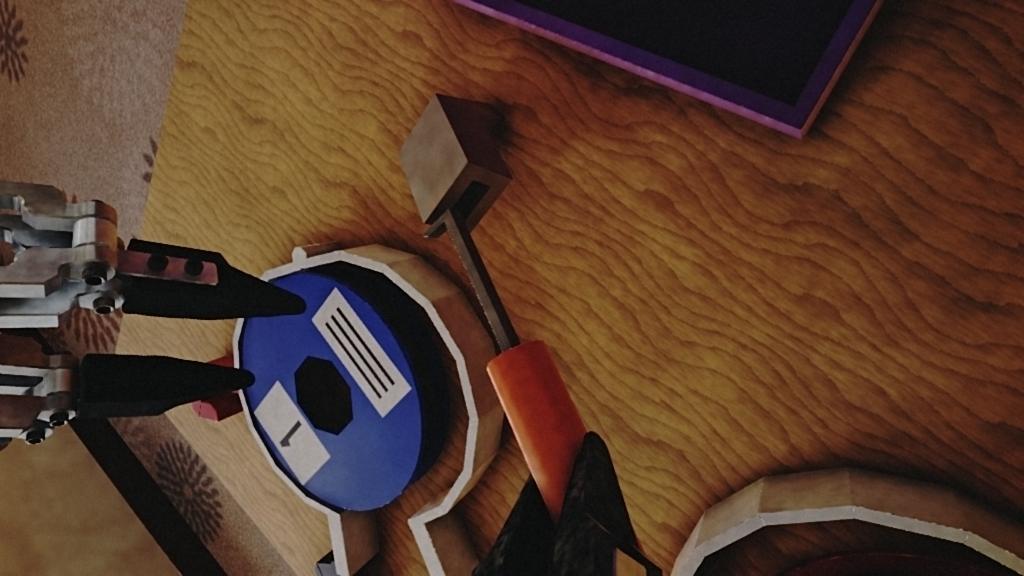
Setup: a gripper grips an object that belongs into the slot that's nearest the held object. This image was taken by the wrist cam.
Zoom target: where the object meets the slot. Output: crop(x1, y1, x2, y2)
crop(340, 160, 570, 390)
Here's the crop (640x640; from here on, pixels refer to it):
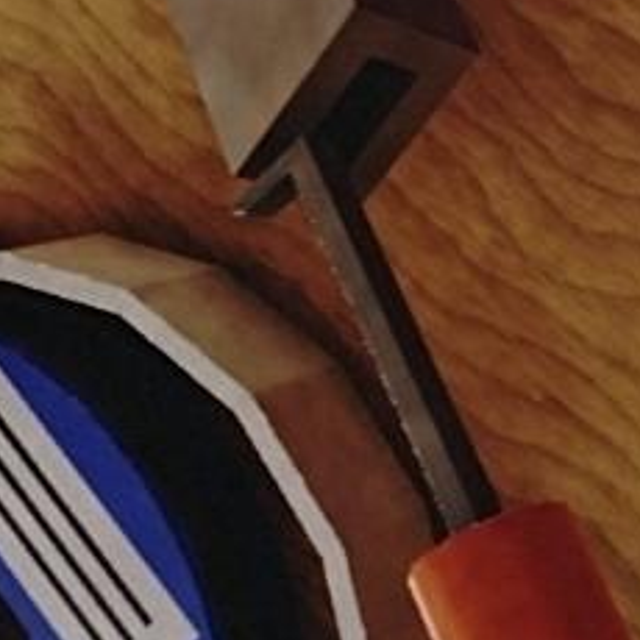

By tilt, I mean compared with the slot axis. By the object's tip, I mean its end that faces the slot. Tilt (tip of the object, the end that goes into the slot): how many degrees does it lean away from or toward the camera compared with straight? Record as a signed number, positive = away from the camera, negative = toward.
-15°

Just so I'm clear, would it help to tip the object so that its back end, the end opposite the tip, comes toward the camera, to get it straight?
Yes

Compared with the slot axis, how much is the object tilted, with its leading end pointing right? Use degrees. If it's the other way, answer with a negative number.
-2

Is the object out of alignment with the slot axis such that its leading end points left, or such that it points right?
left

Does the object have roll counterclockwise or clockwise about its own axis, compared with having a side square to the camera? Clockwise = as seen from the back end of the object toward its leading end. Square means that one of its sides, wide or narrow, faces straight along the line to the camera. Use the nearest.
counterclockwise

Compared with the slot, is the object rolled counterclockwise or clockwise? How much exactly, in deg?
clockwise, 6°

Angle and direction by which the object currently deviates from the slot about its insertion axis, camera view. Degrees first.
6° clockwise

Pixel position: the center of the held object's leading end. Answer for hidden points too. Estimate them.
(278, 172)

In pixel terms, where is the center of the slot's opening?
(357, 116)

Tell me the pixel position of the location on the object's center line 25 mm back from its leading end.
(361, 357)

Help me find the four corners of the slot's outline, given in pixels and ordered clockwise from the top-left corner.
(370, 56), (420, 74), (344, 172), (295, 157)

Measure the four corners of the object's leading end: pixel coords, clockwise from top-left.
(225, 204), (302, 132), (332, 139), (256, 209)

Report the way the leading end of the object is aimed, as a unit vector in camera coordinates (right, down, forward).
[-0.41, -0.85, 0.33]

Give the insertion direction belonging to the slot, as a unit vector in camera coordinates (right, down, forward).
[-0.34, -0.75, 0.56]

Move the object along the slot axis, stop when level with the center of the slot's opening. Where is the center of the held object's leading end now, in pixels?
(266, 140)

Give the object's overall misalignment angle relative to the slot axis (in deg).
15°
